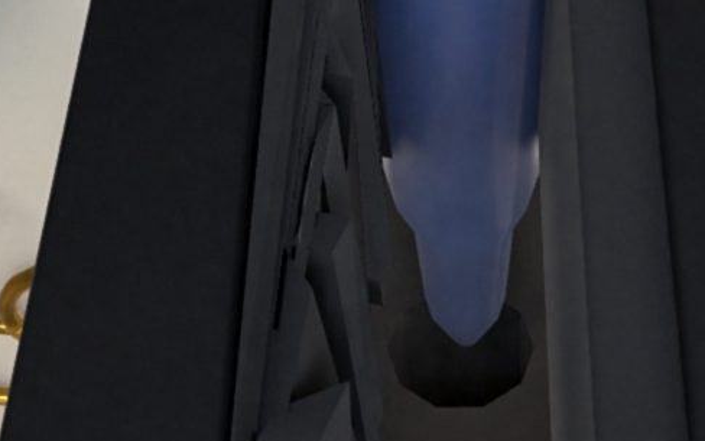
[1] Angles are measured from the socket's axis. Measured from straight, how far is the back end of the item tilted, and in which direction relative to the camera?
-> 12.6°, toward the camera
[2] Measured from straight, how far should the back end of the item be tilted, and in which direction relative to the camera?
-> 12.6°, away from the camera
